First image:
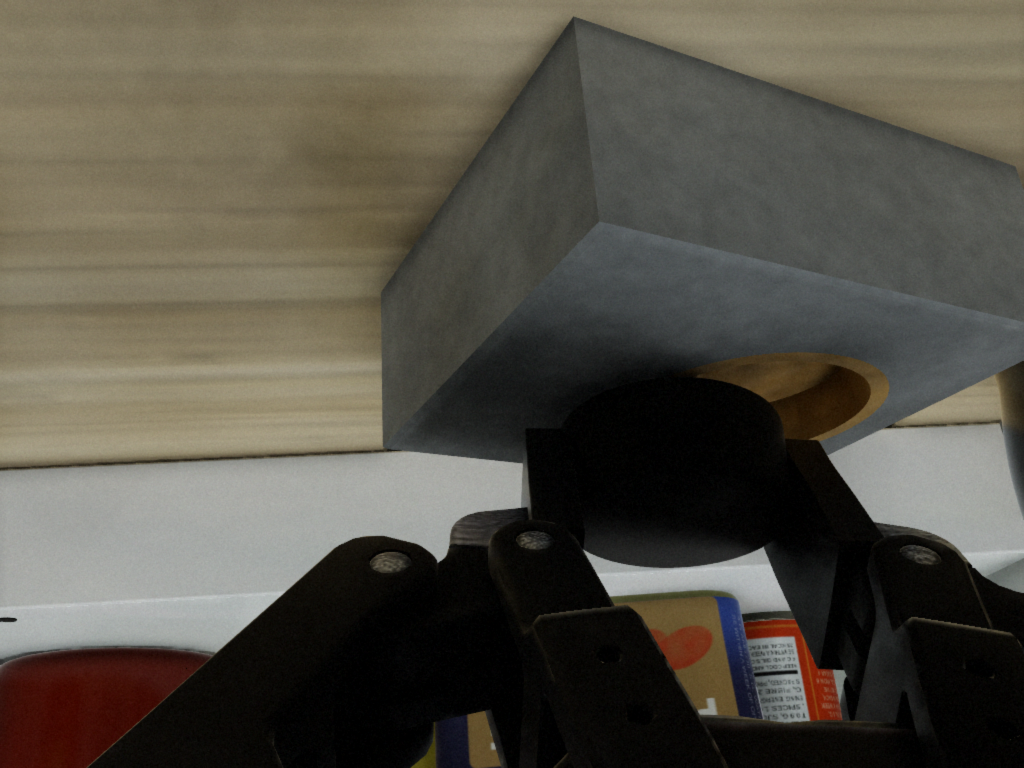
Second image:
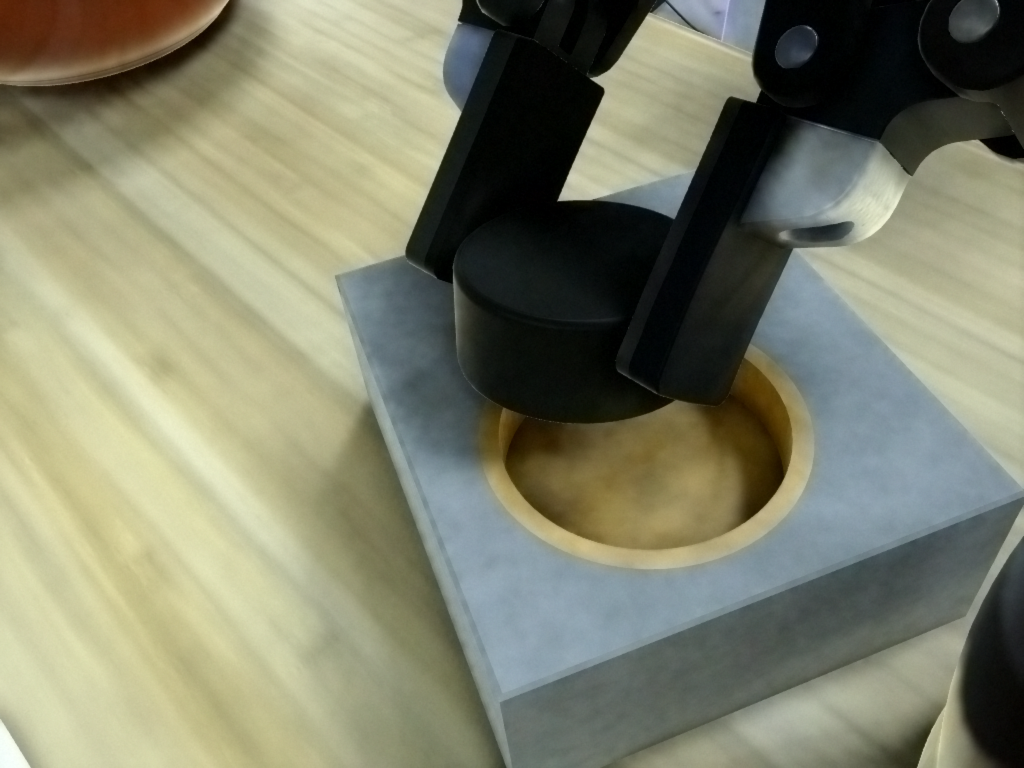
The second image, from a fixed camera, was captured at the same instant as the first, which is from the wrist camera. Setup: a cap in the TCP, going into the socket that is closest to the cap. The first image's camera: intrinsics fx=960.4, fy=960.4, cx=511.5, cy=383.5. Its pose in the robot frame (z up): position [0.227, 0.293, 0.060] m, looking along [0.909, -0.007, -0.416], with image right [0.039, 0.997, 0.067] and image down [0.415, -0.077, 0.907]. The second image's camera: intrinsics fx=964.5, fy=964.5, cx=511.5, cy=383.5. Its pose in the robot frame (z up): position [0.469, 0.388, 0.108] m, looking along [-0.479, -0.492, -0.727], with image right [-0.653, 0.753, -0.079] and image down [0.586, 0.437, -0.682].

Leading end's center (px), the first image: (668, 438)
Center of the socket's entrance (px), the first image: (744, 414)
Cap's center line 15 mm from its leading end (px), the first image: (674, 515)
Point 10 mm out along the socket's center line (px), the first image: (754, 466)
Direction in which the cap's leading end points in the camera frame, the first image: [0.02, -0.83, 0.56]
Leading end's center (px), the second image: (580, 347)
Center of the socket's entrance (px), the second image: (643, 426)
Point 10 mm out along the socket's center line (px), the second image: (644, 381)
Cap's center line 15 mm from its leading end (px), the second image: (581, 264)
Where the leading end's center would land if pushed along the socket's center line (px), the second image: (581, 369)
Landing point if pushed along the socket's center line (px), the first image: (664, 412)
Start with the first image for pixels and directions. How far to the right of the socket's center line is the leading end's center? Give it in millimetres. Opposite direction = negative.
-13.8
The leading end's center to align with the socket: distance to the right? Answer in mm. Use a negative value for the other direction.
+13.8
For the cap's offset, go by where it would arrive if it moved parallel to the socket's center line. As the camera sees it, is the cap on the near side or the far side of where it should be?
the near side
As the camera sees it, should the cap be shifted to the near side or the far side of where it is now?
the far side
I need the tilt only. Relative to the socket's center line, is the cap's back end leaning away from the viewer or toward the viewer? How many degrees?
Toward, 10 deg
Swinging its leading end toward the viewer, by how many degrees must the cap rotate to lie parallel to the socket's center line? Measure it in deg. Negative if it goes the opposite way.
+10
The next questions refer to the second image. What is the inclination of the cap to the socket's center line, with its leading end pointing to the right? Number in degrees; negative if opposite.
-2
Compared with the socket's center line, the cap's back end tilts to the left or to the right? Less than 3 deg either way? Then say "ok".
ok
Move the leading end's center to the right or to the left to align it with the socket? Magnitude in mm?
Right, 9.5 mm
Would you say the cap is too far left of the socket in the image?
Yes
